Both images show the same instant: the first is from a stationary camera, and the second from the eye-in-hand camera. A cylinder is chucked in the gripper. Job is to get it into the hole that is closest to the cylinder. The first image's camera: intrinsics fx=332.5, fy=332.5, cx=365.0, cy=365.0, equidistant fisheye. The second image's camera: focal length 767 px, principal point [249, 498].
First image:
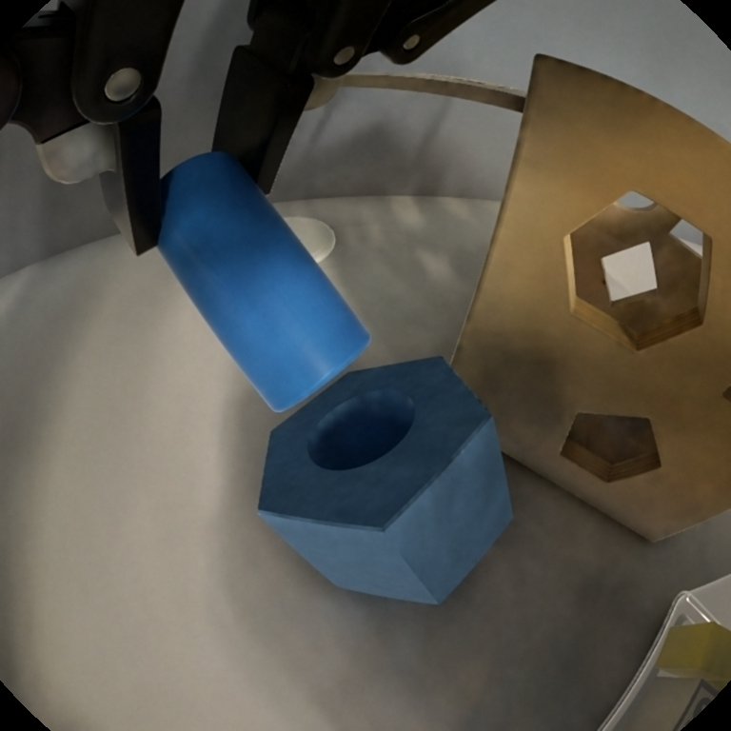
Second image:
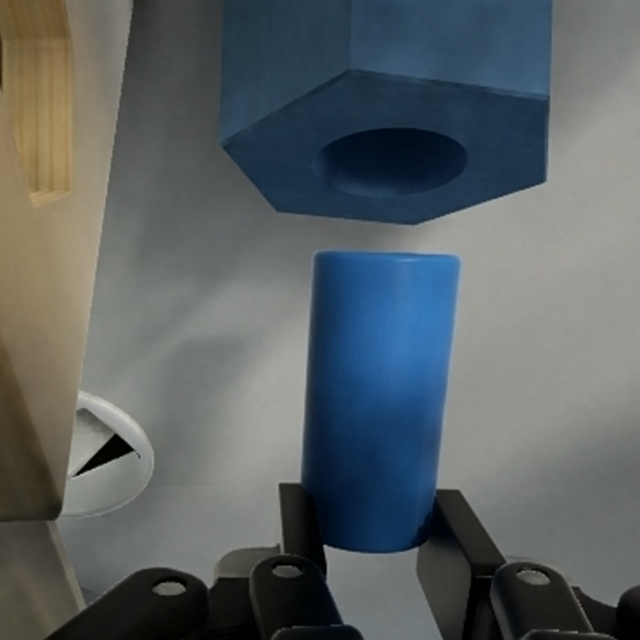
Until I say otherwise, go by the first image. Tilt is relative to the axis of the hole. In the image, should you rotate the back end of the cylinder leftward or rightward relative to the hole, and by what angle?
Rightward, 9°
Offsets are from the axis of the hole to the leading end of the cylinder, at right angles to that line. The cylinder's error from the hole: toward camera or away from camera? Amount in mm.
Away from camera, 2 mm.
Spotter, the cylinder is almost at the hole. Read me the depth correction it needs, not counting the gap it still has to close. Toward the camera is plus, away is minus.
+2 mm
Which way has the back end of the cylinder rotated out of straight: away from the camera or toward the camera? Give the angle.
Away from the camera, 16°
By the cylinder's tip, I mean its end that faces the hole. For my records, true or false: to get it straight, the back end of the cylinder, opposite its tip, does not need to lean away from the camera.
True
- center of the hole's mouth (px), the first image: [359, 426]
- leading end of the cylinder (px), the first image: [323, 375]
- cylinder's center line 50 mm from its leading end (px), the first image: [203, 212]
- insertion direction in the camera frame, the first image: [0.39, 0.82, 0.42]
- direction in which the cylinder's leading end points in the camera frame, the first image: [0.59, 0.79, 0.16]
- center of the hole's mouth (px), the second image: [388, 165]
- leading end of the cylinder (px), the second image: [386, 252]
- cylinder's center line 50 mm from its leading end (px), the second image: [366, 497]
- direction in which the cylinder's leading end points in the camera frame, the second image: [0.03, -0.95, -0.31]
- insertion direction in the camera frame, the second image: [0.03, -1.00, 0.01]
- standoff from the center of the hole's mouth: 16 mm
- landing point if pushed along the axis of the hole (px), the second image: [389, 170]
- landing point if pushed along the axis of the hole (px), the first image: [352, 425]
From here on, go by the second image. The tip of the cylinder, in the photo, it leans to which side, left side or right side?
right
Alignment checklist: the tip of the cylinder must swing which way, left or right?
left
